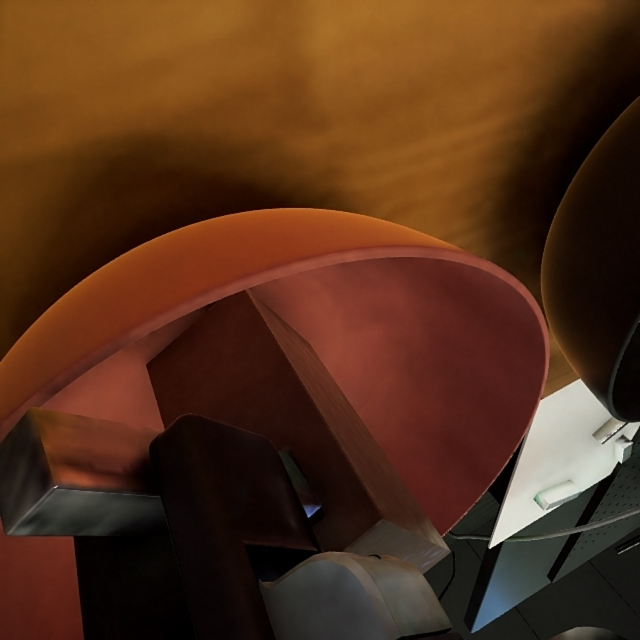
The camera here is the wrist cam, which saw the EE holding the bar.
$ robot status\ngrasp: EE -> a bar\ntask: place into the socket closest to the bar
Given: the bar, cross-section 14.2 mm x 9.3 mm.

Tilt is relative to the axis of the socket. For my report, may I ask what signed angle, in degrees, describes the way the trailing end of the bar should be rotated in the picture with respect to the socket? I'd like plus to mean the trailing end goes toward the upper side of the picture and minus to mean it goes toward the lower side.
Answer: +9.7°
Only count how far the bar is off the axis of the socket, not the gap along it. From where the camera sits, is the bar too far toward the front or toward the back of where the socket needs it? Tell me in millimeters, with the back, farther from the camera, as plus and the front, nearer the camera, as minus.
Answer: -4.6 mm
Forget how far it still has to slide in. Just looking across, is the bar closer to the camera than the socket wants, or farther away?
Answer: closer
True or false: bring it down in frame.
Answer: True
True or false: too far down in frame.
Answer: False
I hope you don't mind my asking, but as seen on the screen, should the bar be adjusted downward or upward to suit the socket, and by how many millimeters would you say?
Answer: Downward, 1.9 mm
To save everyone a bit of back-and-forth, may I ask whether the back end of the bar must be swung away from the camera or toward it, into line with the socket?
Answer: Away
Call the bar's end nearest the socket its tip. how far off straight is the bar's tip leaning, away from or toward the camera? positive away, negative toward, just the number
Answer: +2.9°
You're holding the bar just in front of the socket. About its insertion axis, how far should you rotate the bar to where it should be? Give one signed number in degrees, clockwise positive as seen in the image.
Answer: +4.1°
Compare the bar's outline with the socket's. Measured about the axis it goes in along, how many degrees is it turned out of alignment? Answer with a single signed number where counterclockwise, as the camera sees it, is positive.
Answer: +4.1 degrees
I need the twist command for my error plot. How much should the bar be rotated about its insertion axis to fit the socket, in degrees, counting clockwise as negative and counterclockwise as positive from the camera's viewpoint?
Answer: -4.1°
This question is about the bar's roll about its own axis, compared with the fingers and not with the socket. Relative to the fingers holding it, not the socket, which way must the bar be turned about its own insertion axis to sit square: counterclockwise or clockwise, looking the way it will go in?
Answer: Clockwise
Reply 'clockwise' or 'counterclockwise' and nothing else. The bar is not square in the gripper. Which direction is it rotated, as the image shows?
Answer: counterclockwise
